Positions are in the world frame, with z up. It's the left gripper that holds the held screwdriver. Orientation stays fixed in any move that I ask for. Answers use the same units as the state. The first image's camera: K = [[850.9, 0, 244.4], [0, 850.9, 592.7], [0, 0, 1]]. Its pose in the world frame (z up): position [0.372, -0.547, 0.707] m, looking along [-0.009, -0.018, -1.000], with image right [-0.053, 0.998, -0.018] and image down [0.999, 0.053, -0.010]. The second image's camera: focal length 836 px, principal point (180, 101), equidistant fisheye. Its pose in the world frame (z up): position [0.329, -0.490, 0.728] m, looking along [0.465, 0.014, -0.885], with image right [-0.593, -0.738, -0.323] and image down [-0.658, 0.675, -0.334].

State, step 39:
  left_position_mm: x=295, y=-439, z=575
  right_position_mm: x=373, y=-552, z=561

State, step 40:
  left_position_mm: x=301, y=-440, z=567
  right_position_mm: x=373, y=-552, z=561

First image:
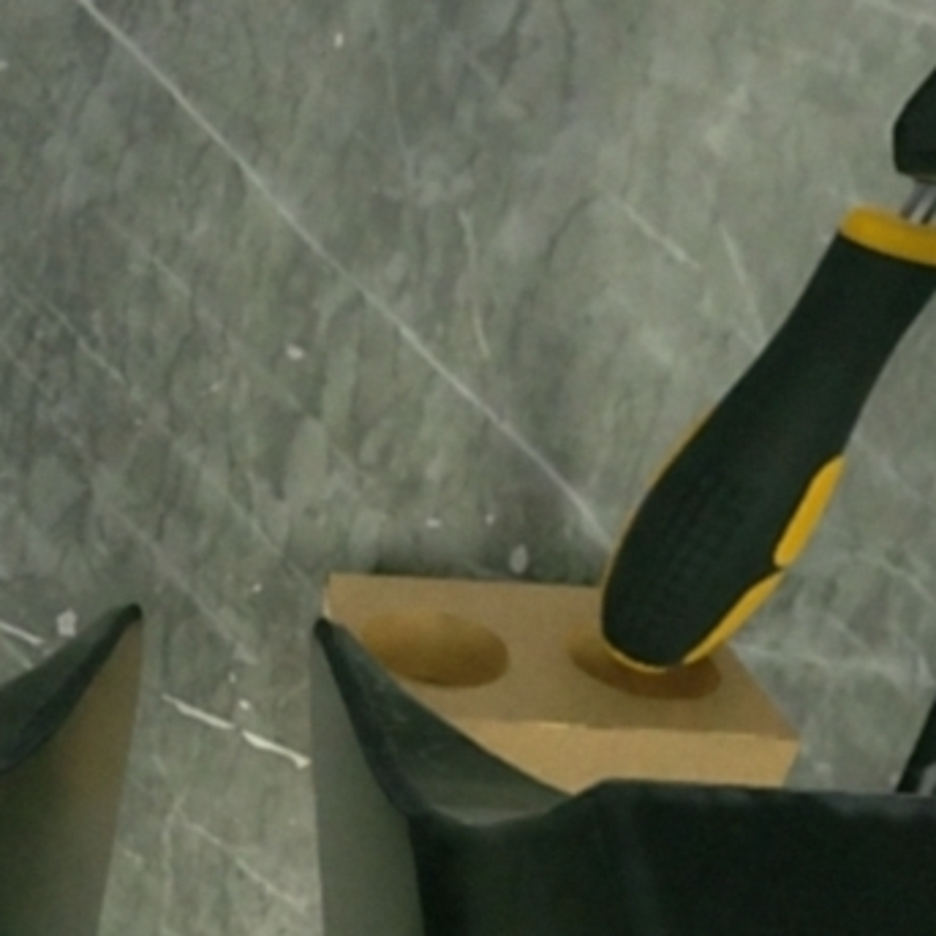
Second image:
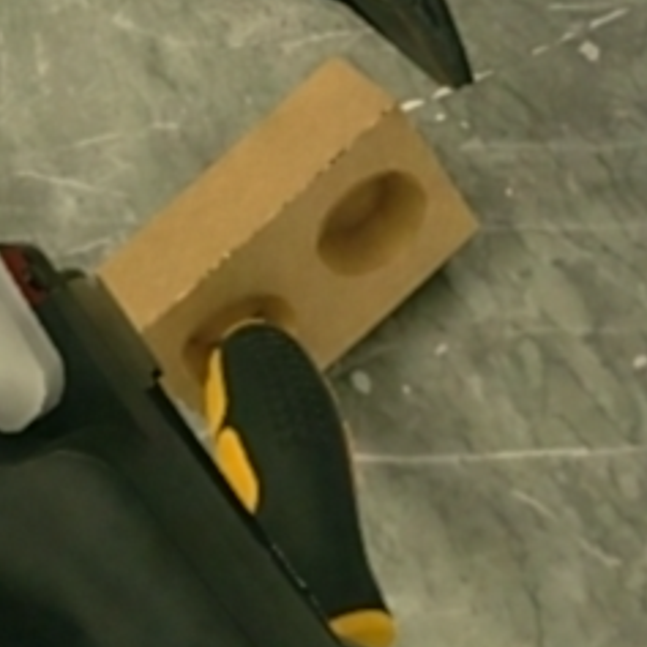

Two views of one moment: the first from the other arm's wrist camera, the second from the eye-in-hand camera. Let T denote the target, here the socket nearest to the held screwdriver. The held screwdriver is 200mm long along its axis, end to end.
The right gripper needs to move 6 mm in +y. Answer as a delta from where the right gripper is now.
x=0, y=6, z=0
